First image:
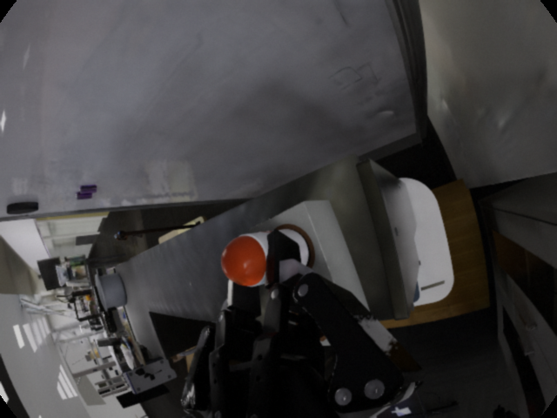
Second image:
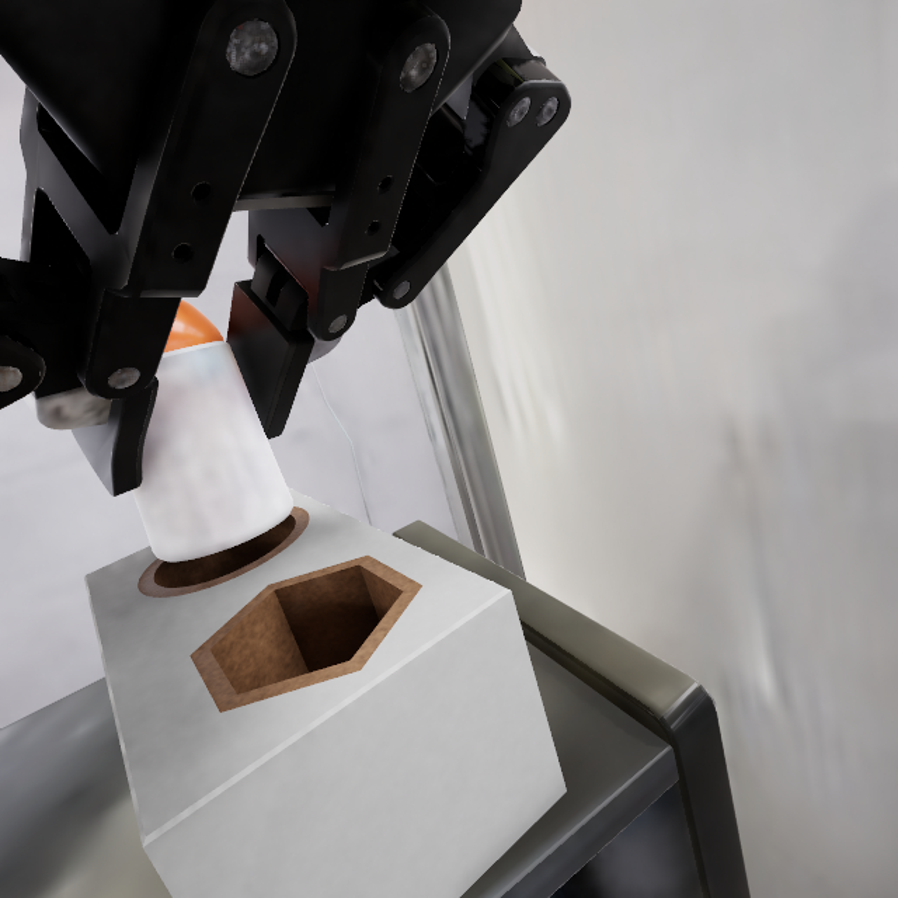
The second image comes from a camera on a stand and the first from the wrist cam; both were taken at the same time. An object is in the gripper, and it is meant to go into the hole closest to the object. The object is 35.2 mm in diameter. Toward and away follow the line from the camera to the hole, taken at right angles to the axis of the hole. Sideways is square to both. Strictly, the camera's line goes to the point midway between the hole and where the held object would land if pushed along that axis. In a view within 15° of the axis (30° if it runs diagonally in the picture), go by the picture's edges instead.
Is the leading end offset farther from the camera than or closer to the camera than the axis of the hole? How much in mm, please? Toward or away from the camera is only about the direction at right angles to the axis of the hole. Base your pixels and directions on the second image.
0 mm

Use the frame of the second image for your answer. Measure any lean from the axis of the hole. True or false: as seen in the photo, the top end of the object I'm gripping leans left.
False

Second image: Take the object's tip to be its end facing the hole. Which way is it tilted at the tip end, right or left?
left

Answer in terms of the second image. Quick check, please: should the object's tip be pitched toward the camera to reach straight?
No

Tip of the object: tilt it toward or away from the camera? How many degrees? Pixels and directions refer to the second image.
Away, 5°
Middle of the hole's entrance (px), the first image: x=289, y=252
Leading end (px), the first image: x=288, y=252
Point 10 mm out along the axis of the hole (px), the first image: x=281, y=255
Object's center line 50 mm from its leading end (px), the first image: x=241, y=261
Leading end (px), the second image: x=228, y=533
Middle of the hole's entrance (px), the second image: x=226, y=546
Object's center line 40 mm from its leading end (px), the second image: x=171, y=383
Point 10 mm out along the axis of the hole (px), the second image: x=211, y=512
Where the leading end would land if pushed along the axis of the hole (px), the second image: x=233, y=543
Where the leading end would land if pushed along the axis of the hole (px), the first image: x=291, y=251

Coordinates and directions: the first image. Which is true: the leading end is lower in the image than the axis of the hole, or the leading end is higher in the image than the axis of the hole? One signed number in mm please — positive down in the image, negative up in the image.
0
